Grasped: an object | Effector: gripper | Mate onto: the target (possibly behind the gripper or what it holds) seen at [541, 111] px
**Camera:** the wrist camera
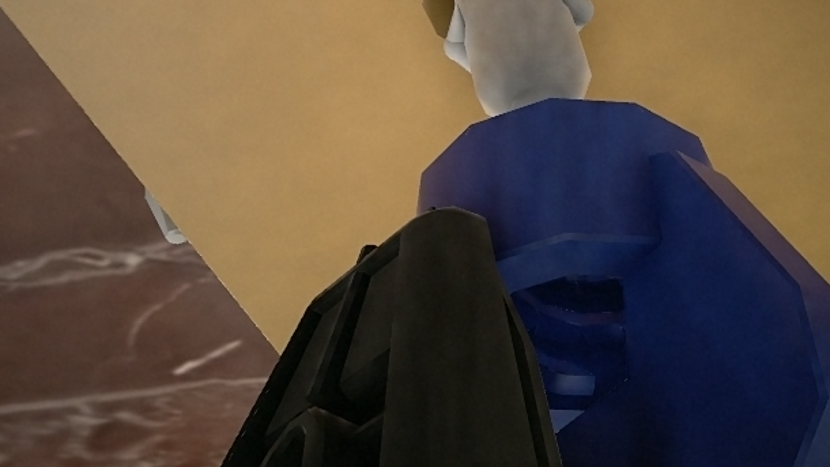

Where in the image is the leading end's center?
[566, 202]
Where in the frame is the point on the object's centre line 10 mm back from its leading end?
[579, 317]
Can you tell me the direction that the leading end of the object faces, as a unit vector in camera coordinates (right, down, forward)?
[-0.04, -0.68, 0.73]
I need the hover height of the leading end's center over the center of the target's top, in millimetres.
12.1 mm
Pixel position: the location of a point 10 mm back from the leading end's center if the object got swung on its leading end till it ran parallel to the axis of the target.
[598, 316]
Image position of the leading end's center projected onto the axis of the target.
[573, 229]
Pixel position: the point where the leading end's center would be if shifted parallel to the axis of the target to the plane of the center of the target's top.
[534, 84]
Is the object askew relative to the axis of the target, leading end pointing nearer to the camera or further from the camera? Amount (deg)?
further, 2°
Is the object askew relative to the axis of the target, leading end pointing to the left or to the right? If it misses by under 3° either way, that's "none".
right
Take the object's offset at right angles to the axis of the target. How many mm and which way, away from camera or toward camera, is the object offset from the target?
3.0 mm toward the camera.
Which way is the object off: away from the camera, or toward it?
toward
